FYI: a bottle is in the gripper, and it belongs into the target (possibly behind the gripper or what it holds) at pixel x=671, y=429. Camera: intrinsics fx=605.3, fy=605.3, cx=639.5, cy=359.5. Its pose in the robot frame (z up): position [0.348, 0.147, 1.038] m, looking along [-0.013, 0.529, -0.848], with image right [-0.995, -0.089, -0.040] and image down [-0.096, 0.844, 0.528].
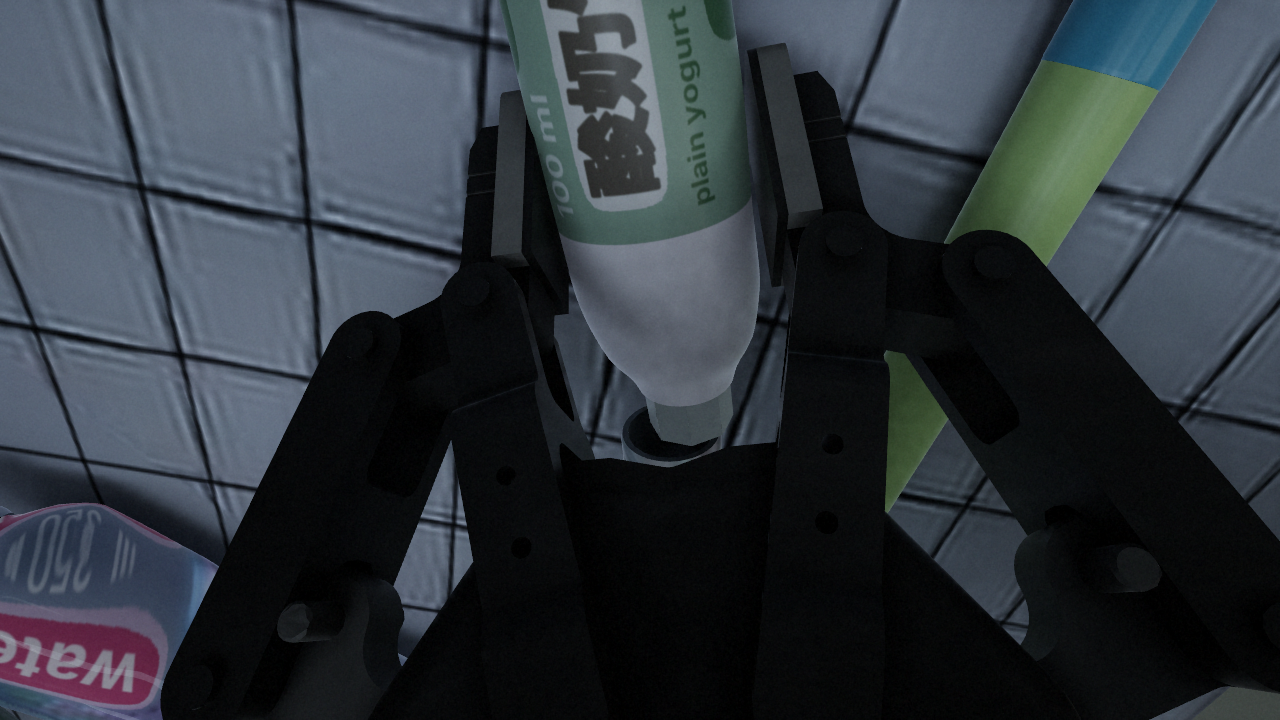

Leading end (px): (691, 418)
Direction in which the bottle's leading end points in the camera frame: [0.18, 0.83, 0.54]
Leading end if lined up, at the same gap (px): (669, 413)
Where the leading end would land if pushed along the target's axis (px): (692, 435)

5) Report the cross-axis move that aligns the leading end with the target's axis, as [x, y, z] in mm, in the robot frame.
[5.2, 0.9, -2.5]

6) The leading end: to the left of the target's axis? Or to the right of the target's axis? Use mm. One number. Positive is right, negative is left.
5.2

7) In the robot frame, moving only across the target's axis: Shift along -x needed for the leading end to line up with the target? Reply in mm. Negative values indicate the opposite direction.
-5.2

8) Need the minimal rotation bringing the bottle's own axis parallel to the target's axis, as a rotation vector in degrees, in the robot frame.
[2, 0, -5]

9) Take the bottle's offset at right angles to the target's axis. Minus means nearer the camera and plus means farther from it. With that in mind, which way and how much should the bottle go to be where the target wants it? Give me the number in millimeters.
+2.6 mm

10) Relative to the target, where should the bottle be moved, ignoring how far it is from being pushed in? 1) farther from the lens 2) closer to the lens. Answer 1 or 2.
1

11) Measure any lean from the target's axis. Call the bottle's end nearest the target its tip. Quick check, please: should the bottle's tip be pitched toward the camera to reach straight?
Yes

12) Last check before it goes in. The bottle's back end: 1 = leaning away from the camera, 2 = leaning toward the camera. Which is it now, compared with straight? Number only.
2
